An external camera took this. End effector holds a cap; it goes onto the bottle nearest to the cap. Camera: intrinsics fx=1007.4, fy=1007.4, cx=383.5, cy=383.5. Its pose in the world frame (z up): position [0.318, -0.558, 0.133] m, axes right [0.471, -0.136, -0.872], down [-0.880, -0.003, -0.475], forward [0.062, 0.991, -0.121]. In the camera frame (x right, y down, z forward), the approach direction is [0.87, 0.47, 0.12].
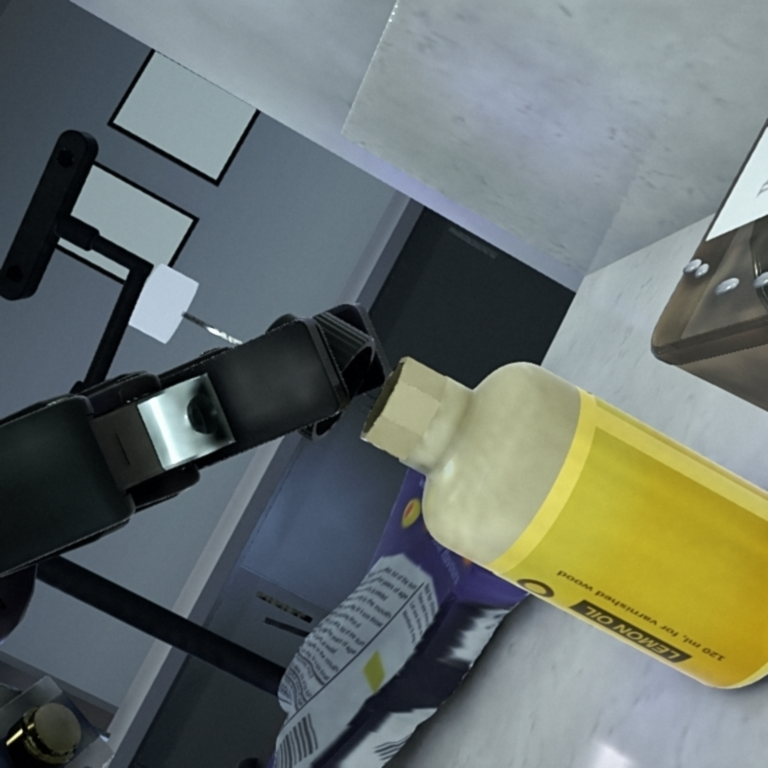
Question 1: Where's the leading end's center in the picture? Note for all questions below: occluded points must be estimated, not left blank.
x=344, y=391
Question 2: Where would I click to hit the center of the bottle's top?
x=383, y=397
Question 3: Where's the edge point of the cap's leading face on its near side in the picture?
x=332, y=384
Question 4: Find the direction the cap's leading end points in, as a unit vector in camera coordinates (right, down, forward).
[0.85, 0.50, -0.18]
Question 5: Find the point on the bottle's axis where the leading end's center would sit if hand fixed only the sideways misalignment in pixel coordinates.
x=352, y=380
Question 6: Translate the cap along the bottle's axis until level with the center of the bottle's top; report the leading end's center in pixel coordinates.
x=375, y=407
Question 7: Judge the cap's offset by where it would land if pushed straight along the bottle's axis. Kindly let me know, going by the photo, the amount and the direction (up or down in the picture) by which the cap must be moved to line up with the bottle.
Up, 2.9 mm
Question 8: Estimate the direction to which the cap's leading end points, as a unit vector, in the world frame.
[-0.05, -0.30, -0.95]
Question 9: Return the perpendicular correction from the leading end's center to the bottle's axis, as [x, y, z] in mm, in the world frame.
[2.7, -4.4, 0.0]
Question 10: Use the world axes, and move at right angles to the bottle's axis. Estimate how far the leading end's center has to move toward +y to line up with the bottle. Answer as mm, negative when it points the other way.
-4.4
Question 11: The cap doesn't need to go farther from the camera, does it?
No, it doesn't.
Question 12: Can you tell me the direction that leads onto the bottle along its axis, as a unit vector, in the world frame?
[0.00, 0.00, -1.00]
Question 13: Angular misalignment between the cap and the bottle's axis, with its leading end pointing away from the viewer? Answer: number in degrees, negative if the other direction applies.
-18
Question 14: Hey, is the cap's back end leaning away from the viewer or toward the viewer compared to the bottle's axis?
Away
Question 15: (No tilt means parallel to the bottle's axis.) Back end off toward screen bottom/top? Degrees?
Toward screen top, 2°
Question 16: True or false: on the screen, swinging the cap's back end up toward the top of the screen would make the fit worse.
True
